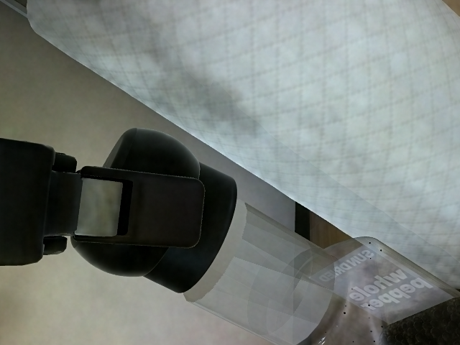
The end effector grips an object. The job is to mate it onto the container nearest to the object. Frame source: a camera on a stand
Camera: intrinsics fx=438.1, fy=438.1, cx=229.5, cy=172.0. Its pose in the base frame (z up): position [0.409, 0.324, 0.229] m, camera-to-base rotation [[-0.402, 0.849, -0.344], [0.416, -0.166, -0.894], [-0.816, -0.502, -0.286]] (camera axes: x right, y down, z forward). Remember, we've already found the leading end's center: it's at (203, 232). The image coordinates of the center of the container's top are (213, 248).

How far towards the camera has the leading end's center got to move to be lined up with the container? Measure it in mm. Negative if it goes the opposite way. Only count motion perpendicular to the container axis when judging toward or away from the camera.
4.9

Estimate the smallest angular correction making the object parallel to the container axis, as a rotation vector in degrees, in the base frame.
[0, -4, 0]

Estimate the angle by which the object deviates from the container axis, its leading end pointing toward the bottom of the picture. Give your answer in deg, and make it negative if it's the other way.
-3

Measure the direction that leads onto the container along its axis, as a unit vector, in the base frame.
[0.00, 0.00, -1.00]

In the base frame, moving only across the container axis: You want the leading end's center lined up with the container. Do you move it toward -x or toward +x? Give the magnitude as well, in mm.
4.3 mm +x

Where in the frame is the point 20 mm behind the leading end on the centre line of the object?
(156, 210)

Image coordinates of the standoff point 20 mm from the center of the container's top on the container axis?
(167, 223)

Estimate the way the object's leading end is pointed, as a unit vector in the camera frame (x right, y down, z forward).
[0.84, 0.45, 0.31]

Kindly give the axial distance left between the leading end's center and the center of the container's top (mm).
4.9

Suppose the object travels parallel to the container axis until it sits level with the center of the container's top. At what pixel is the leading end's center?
(213, 238)

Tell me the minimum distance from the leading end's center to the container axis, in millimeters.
6.0
